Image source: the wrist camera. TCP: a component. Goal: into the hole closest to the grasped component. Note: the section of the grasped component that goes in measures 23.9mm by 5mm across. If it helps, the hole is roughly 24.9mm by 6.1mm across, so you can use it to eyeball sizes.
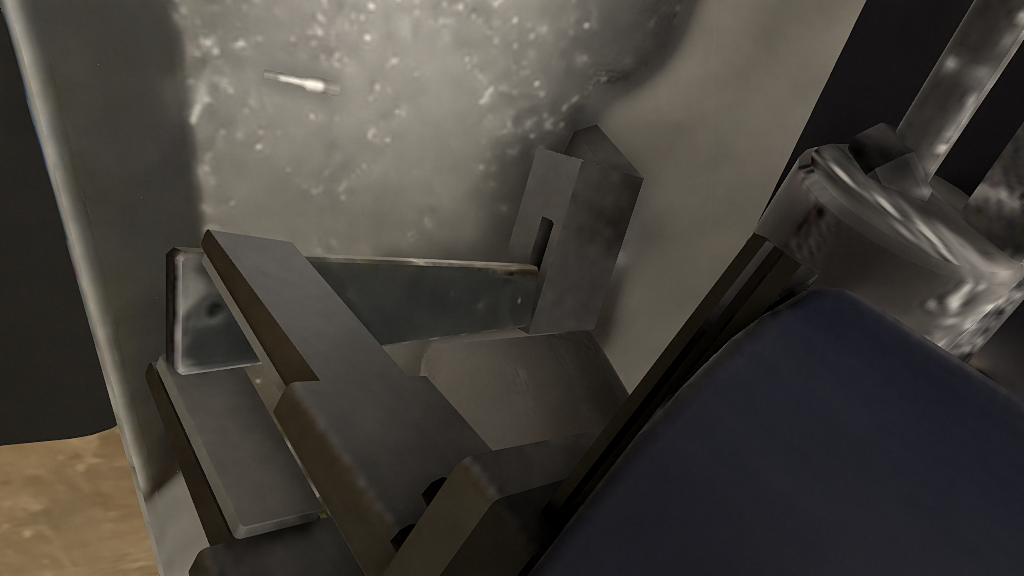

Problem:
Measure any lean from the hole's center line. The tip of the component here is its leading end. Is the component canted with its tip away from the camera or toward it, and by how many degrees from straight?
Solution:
Tip away from the camera, 2°
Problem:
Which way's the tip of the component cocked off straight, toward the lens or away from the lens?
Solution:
Away
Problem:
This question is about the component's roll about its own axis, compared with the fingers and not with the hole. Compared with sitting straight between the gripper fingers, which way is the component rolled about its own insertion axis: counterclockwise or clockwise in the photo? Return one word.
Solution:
counterclockwise
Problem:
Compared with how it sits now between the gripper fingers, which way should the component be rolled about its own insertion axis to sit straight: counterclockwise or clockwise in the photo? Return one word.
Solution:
clockwise
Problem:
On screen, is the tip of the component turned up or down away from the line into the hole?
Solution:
up
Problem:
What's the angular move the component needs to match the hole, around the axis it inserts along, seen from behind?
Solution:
7 degrees clockwise
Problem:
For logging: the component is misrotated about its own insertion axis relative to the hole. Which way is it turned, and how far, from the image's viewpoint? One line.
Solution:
counterclockwise 7 degrees
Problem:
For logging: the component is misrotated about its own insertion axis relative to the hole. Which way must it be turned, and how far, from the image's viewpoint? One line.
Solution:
clockwise 7 degrees
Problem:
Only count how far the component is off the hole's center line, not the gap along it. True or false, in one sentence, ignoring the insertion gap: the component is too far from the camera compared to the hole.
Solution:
True, it is too far from the camera.
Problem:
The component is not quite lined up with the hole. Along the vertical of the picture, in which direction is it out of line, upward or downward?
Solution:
Downward
